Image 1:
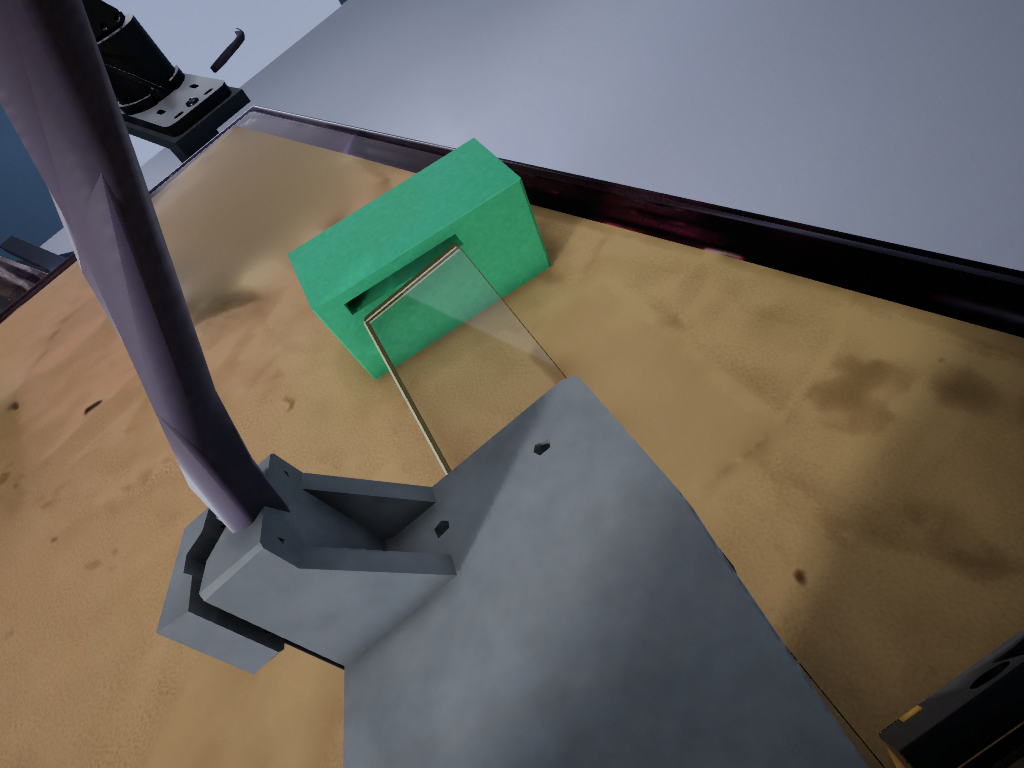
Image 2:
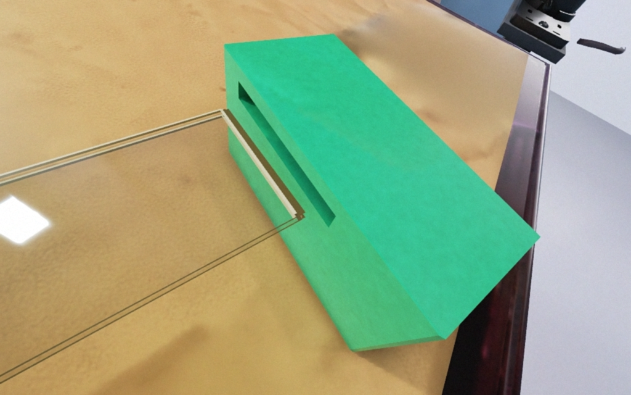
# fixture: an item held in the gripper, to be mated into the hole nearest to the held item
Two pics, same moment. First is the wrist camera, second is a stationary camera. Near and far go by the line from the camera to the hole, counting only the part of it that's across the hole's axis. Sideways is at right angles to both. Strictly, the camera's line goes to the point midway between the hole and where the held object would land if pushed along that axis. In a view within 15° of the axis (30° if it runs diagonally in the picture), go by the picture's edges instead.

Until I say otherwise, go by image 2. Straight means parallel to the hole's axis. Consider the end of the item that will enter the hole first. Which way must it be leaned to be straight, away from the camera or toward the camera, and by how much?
Away from the camera, 5.0°

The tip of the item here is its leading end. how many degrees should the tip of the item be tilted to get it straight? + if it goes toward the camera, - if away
-5.0°

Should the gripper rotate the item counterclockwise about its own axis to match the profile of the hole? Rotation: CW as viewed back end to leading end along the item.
no

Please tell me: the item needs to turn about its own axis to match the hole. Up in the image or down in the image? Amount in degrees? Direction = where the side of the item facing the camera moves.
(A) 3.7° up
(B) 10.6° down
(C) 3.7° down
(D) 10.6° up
B
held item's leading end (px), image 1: (409,281)
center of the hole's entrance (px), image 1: (404,273)
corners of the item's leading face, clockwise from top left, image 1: (362,318), (454,240), (456,243), (366,320)
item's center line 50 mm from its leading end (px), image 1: (463,361)
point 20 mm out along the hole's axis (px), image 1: (422,299)
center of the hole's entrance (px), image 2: (279,148)
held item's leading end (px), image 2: (262,153)
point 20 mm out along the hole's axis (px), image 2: (214,168)
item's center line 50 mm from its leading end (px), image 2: (60,233)
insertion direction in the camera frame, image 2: [0.81, -0.36, 0.47]
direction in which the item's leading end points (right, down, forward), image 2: [0.83, -0.42, 0.38]
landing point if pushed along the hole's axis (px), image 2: (279,148)
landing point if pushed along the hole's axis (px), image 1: (404,274)
